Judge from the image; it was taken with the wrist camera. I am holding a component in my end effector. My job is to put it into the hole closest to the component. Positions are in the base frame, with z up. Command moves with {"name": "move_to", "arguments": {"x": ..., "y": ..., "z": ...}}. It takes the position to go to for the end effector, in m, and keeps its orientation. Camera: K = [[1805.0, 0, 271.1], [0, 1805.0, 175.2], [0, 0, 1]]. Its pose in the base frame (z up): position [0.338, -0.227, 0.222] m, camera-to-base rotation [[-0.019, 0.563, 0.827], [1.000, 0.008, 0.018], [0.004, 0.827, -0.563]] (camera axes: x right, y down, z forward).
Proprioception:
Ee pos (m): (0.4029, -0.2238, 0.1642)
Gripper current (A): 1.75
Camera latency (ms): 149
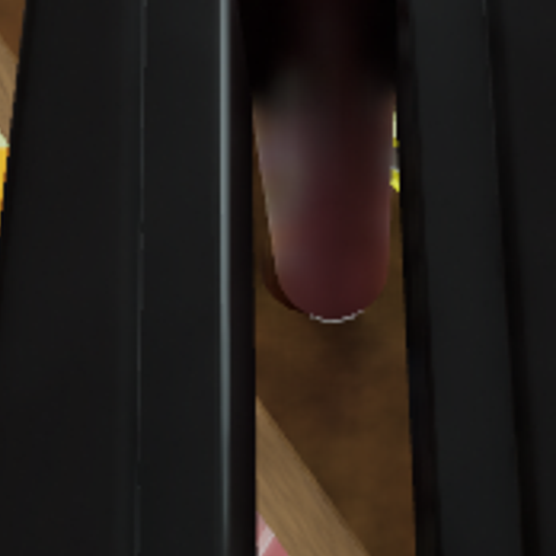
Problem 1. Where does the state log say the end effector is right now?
(0.4029, -0.2238, 0.1642)
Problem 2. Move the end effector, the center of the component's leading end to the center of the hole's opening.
{"name": "move_to", "arguments": {"x": 0.4052, "y": -0.2246, "z": 0.1608}}
